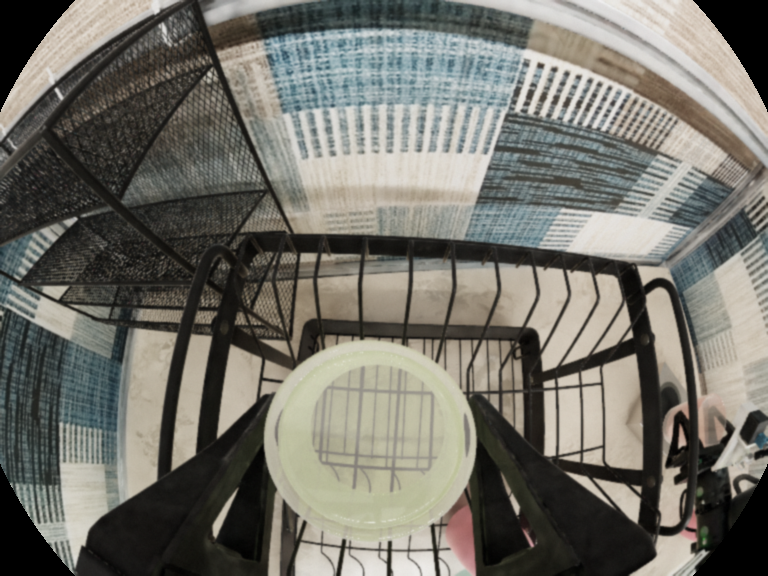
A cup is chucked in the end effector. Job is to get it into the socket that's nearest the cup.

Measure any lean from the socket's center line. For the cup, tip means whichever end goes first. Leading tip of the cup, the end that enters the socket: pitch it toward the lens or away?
Toward the lens
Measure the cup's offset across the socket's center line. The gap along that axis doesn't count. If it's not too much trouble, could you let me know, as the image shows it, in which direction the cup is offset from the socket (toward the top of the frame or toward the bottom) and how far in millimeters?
Toward the bottom of the frame, 31.0 mm
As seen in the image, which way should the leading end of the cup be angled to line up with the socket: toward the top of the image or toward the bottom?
bottom
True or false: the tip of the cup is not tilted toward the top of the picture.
False
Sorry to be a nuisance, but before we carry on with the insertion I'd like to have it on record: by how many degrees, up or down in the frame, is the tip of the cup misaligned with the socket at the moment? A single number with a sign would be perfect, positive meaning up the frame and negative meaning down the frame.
+3°
